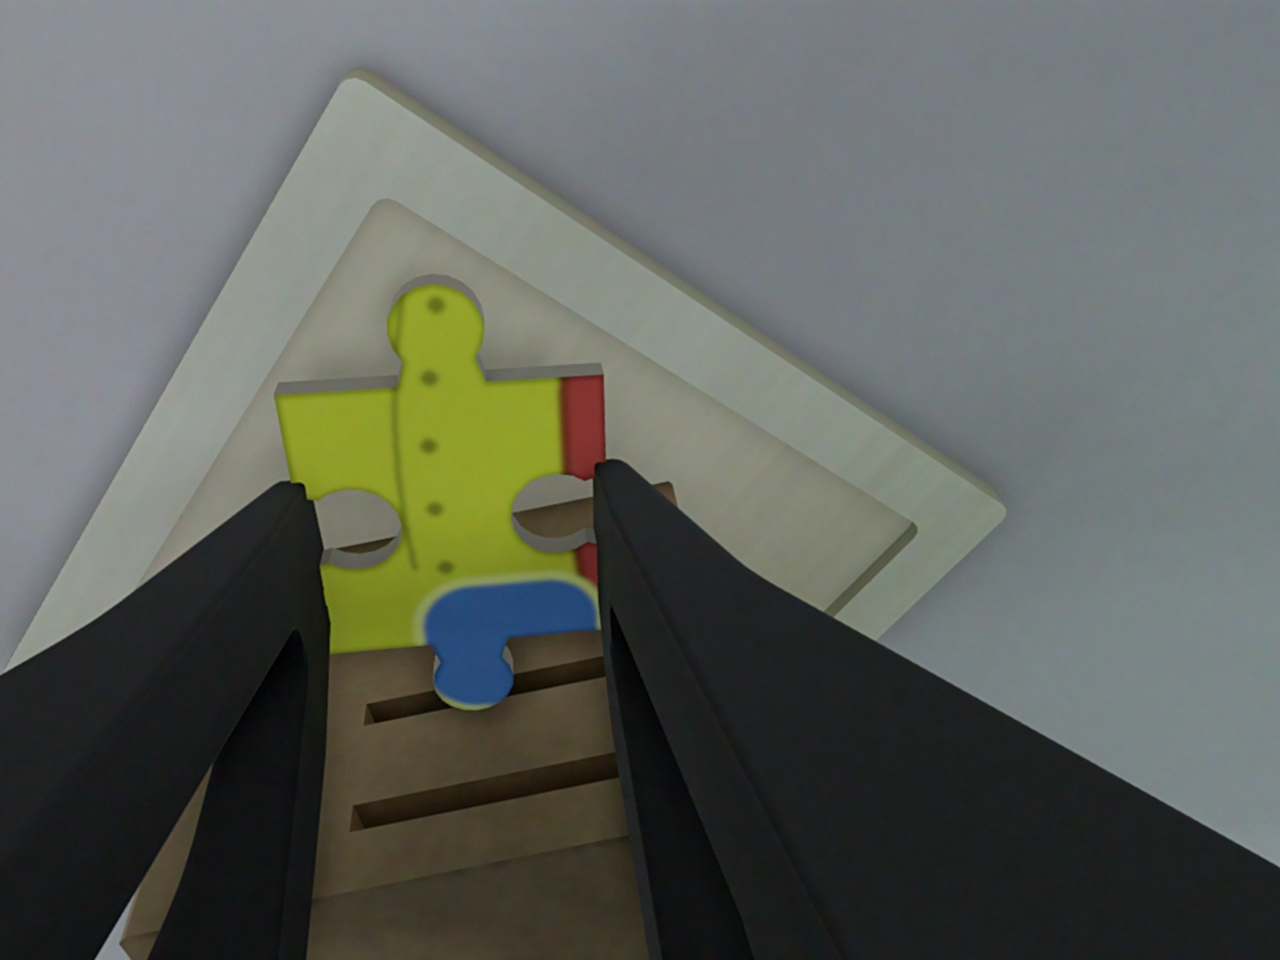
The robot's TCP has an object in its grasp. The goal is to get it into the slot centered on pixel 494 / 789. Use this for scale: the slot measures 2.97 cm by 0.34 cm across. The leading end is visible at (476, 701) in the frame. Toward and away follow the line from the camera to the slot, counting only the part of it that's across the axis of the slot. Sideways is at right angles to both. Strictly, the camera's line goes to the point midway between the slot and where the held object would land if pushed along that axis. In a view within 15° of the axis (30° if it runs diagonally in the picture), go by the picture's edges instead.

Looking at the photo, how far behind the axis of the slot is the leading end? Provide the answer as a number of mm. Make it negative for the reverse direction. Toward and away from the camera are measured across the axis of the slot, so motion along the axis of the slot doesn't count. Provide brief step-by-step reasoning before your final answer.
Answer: Leading end at (476, 701), slot at (494, 789)
Gap along the axis ≈ 3.0 mm
Pushed straight in, it lands at (483, 720)
Its miss has a component of 67.6 px away from the viewer
Scale that way ≈ 6.93 px/mm
Offset = 67.6 / 6.93 = 9.8 mm
So: 9.8
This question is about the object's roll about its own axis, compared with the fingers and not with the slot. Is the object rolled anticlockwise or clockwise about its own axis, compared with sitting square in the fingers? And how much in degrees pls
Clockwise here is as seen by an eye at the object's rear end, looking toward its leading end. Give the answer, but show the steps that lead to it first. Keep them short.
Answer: Across its leading end, its midline runs from (447, 704) to (506, 698)
Square in the fingers, that would run from (447, 704) to (506, 699)
So it's rolled about 0°
So: 0°
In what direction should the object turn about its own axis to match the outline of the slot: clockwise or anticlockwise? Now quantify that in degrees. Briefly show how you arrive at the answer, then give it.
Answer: Across its leading end, its midline runs from (447, 704) to (506, 698)
Matched to the slot, that would run from (447, 704) to (506, 699)
So it's rolled about 2° anticlockwise
So: 2° clockwise
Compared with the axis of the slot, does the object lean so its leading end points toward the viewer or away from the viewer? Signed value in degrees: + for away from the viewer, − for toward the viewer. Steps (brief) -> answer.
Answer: If it were straight, the object would be seen about 47° from end-on
It's seen about 49° from end-on
Its rear end leans 49 - 47 = 2° away from the viewer, so its leading end points toward the viewer
So: -2
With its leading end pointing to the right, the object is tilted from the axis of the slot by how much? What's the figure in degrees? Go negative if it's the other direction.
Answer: -10
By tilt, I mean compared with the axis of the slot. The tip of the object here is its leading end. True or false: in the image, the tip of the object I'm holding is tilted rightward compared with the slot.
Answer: False
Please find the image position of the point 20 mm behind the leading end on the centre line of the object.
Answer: (460, 547)
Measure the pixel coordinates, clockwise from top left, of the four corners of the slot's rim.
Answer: (352, 805), (635, 747), (639, 773), (349, 832)
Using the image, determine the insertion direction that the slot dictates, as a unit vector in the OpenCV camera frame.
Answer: [0.16, 0.81, 0.56]
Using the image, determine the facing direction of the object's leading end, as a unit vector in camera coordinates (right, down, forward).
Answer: [0.01, 0.86, 0.51]
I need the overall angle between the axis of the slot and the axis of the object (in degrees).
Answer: 10
